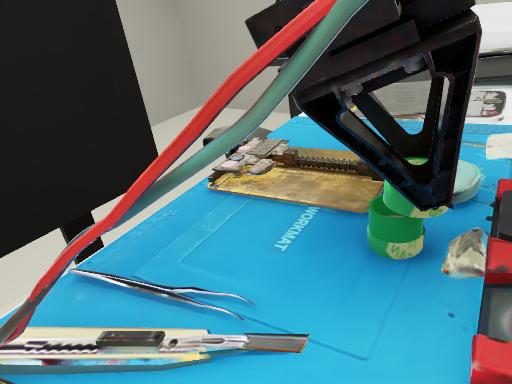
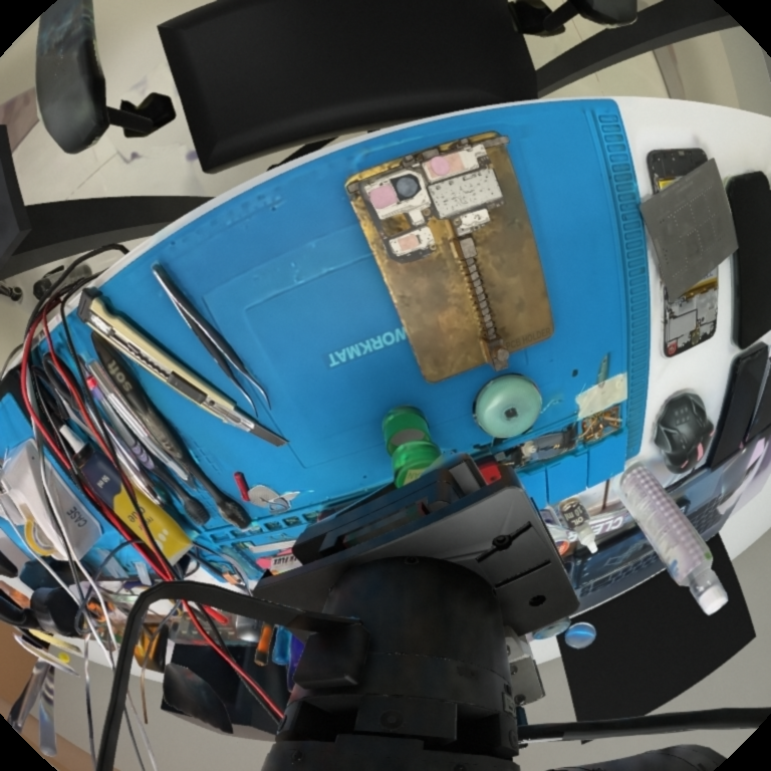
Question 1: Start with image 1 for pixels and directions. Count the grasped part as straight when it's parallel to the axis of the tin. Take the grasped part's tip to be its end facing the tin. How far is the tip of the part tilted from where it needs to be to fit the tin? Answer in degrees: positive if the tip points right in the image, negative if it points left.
-4°
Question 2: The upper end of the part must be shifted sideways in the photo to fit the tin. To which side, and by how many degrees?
Left, 4°
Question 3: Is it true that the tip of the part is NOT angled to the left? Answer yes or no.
no
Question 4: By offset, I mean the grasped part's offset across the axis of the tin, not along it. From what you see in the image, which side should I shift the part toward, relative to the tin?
The left
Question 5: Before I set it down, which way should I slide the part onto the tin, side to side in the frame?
Left
